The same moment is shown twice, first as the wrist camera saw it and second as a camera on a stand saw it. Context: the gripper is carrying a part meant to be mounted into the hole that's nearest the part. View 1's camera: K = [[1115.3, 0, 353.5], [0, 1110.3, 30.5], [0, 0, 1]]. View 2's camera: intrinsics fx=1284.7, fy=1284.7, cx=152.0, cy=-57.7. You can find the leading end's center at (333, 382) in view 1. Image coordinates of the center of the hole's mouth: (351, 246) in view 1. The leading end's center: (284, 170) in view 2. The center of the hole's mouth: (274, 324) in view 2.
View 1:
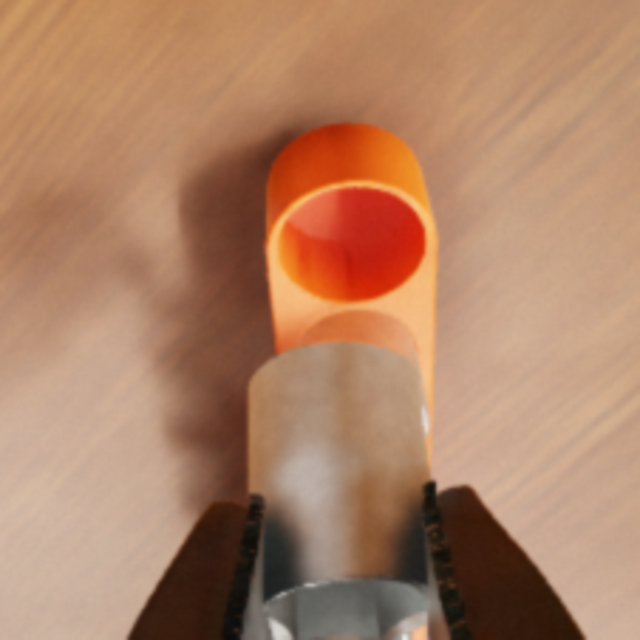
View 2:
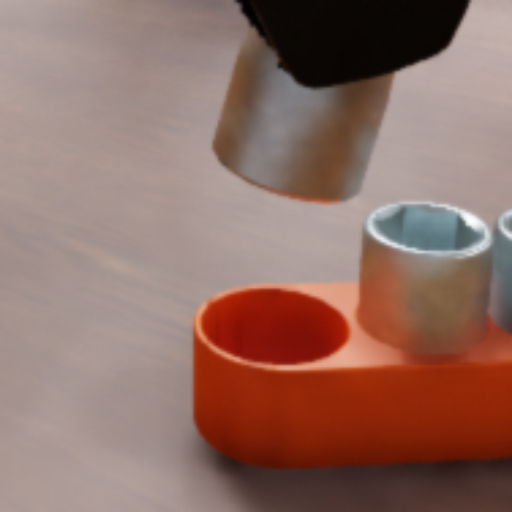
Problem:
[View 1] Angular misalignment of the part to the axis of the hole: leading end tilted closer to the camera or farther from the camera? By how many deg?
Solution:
14 deg closer

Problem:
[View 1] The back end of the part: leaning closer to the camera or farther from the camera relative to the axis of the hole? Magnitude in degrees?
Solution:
14 deg farther
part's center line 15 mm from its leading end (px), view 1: (345, 545)
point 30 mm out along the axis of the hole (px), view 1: (378, 476)
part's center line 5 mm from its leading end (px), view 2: (298, 125)
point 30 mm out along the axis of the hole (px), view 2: (284, 61)
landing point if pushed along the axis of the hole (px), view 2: (278, 339)
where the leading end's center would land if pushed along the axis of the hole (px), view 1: (322, 247)
